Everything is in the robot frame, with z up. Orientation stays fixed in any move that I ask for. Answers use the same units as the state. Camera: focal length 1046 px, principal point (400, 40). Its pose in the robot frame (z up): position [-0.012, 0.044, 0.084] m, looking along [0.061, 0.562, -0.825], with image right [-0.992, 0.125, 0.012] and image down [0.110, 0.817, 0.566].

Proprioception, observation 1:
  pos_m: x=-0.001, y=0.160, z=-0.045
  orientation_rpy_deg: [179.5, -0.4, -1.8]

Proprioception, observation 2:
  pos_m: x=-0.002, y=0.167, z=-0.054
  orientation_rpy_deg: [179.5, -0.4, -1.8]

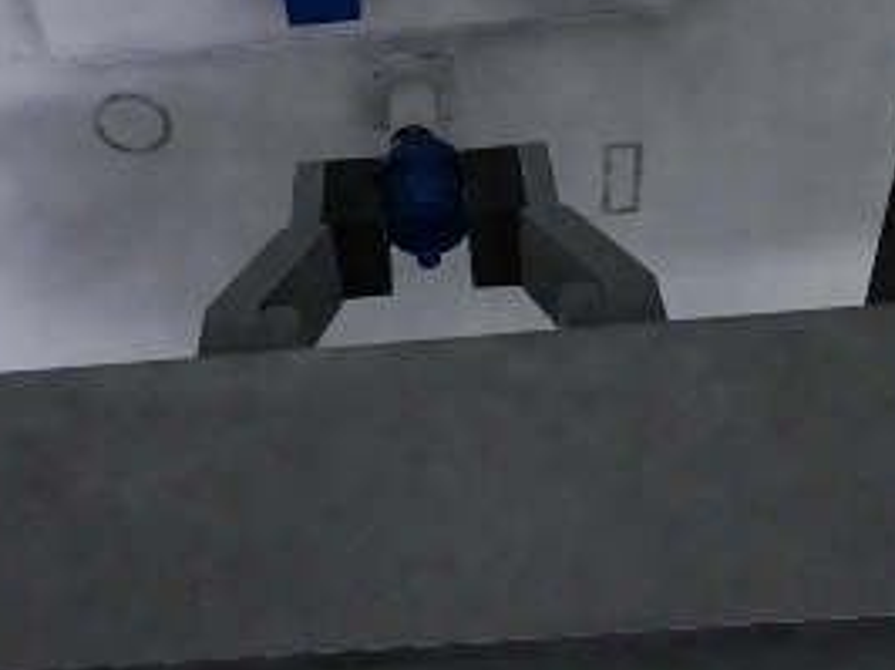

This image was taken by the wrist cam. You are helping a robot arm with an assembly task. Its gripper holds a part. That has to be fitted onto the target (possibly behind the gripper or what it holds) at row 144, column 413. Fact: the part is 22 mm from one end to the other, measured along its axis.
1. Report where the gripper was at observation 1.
x=-0.001, y=0.160, z=-0.045
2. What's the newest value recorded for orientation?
[179.5, -0.4, -1.8]
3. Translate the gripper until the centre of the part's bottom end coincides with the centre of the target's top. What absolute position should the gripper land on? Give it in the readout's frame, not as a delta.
x=0.000, y=0.171, z=-0.065
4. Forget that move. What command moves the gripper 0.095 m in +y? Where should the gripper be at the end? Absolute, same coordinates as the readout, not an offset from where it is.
x=-0.002, y=0.262, z=-0.054
